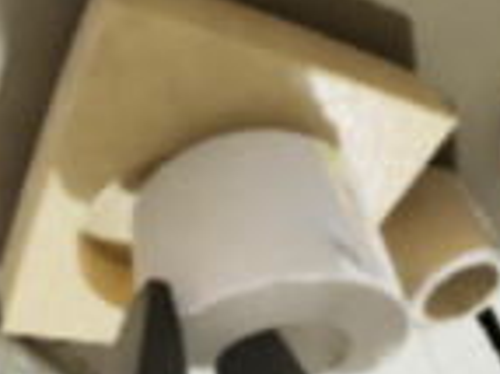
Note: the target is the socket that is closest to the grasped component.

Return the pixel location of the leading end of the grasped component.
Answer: (247, 219)

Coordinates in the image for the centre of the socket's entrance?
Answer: (195, 243)

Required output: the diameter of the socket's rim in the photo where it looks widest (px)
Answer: 240 px

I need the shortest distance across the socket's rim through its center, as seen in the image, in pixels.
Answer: 164 px

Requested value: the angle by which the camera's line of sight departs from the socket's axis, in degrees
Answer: 48°

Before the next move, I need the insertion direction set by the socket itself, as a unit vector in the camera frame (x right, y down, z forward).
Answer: [-0.29, -0.68, 0.67]

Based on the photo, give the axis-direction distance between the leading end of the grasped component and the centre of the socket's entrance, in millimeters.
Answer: 3 mm

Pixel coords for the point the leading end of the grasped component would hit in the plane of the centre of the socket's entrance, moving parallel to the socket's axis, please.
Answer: (244, 210)

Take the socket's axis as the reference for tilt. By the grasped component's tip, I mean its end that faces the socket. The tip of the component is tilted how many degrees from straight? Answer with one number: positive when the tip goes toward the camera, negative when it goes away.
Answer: +2°

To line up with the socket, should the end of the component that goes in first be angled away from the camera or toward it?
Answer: away

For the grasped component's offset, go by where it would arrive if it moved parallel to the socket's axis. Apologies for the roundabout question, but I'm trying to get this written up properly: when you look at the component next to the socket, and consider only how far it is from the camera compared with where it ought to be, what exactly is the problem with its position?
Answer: It's too close to the camera

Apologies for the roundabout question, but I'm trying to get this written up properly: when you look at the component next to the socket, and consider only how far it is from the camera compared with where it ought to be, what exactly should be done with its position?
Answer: Move it farther from the camera

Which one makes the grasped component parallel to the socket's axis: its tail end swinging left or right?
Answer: right
